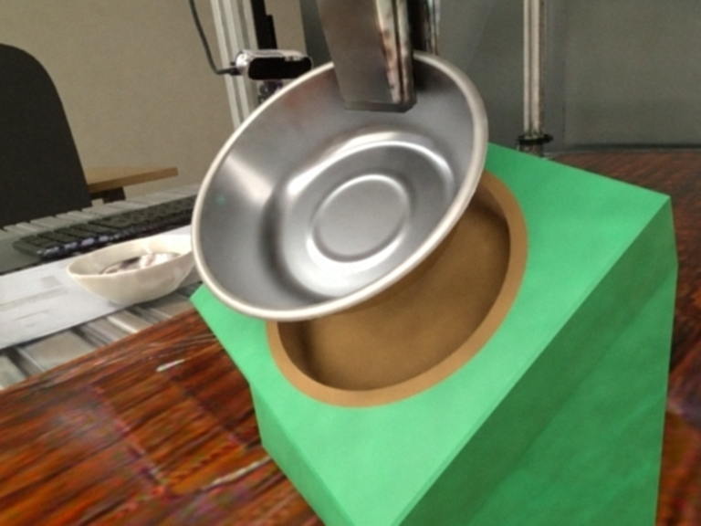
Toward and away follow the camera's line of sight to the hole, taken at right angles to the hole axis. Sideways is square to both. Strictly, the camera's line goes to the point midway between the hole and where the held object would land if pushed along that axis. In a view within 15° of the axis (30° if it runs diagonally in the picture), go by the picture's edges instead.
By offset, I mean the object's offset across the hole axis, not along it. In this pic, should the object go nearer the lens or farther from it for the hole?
Nearer
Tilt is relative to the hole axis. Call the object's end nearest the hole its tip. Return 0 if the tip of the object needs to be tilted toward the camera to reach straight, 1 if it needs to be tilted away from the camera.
0
